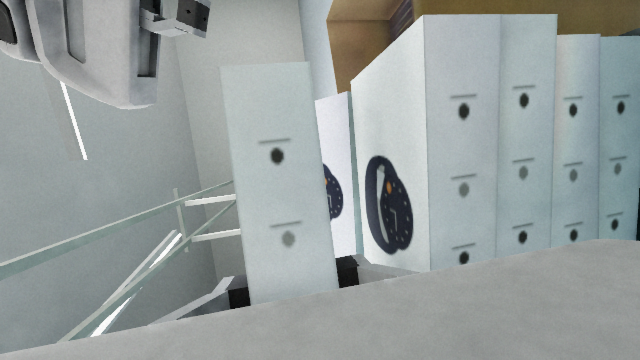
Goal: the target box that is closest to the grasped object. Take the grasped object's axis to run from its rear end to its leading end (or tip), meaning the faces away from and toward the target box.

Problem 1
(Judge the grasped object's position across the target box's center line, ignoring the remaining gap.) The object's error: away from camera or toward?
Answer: Away from the camera.
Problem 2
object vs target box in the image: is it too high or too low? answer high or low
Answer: low
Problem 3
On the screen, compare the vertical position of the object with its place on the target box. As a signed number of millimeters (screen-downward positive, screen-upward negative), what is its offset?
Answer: +13.3 mm
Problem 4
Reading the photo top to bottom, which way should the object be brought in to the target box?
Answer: Toward the top
